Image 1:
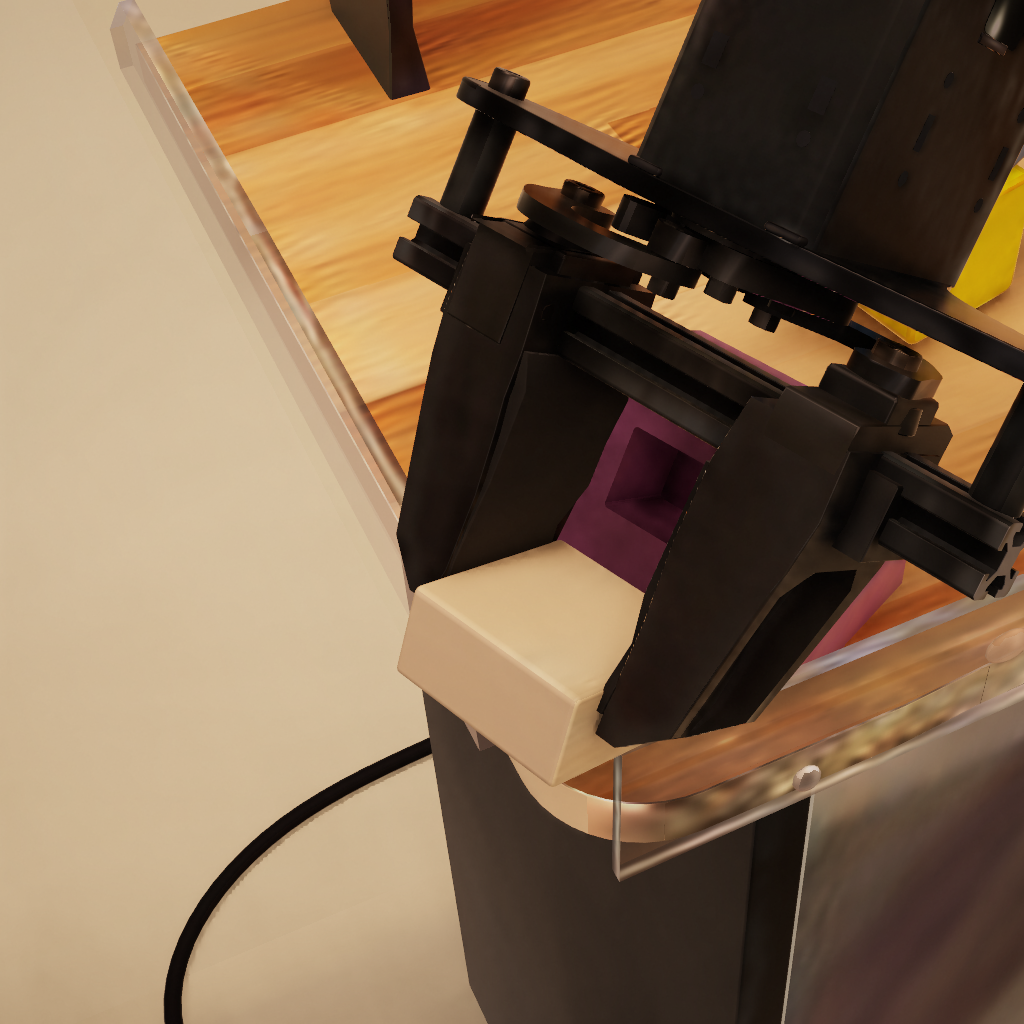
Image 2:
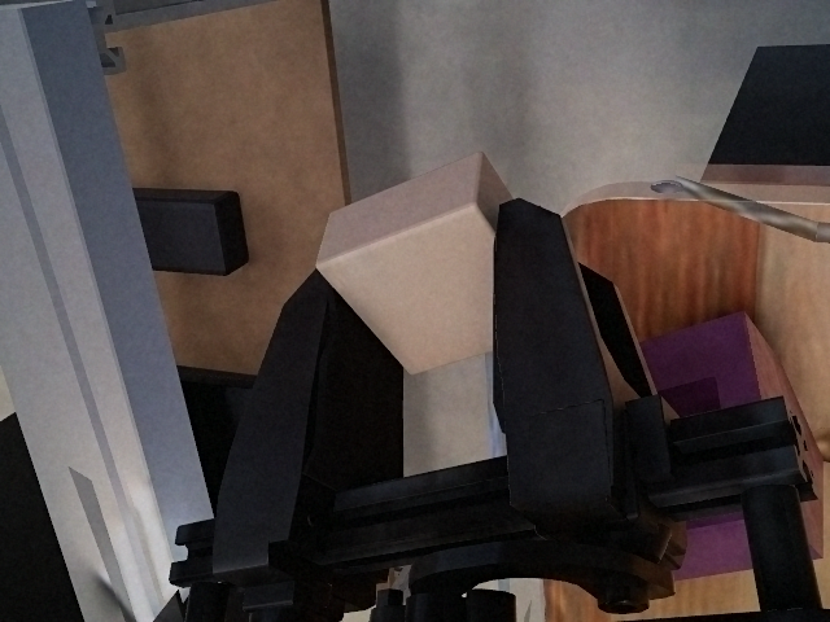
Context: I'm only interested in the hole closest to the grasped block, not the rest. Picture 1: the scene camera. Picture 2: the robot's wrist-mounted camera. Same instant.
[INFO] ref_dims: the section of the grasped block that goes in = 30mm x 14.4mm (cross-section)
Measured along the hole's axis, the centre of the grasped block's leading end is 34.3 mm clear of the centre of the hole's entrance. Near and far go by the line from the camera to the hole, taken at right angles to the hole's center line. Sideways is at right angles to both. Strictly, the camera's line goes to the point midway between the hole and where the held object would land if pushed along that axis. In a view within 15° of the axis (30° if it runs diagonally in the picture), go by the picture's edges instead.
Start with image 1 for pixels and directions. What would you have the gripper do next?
Swing the grasped block's rear end 4.4° toward the top of the picture and 8.1° nearer to the camera, pivoting on its leading end. Move the grasped block 1.6 cm toward the top of the picture and 0.5 cm further from the camera. Then slide it straight in.
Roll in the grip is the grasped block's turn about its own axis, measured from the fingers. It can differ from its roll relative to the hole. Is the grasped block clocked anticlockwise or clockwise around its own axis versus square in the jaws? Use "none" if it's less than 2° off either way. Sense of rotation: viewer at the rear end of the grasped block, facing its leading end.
none
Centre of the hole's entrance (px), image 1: [692, 508]
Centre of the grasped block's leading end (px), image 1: [625, 627]
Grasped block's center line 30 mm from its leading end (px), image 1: [483, 682]
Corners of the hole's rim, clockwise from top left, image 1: [635, 425], [787, 511], [751, 594], [603, 505]
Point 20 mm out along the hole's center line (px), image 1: [626, 520]
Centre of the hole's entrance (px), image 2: [642, 430]
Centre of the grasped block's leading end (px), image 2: [486, 326]
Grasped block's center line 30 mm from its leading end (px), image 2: [397, 211]
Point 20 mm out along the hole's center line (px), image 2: [594, 384]
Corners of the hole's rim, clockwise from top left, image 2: [568, 415], [715, 375], [727, 448], [572, 483]
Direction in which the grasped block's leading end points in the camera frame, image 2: [0.52, 0.62, 0.58]
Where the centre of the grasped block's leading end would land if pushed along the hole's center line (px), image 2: [575, 407]
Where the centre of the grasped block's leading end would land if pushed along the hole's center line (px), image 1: [739, 596]
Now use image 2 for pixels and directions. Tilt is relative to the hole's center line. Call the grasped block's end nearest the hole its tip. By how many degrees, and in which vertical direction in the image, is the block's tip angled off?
7.8° down
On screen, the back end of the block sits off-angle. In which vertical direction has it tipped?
Up
